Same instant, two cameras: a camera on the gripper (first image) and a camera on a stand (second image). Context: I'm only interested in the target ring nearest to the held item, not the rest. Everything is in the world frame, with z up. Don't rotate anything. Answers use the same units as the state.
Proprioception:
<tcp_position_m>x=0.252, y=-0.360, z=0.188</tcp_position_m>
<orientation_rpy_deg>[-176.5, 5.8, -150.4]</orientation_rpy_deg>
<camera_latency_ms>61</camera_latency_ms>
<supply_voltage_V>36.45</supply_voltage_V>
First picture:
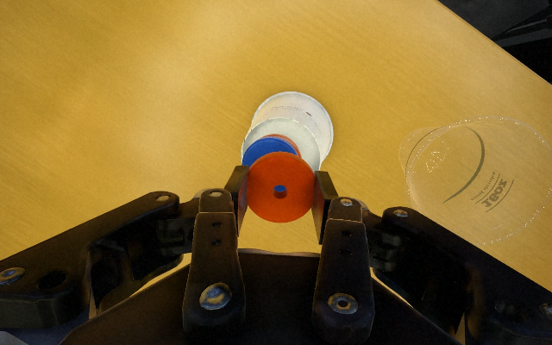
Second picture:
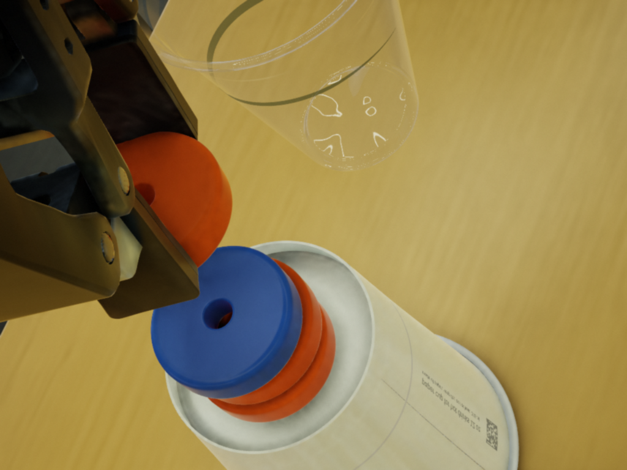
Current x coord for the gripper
0.252
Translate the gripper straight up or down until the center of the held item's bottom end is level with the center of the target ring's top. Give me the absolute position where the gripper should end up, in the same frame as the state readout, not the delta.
x=0.252, y=-0.360, z=0.157
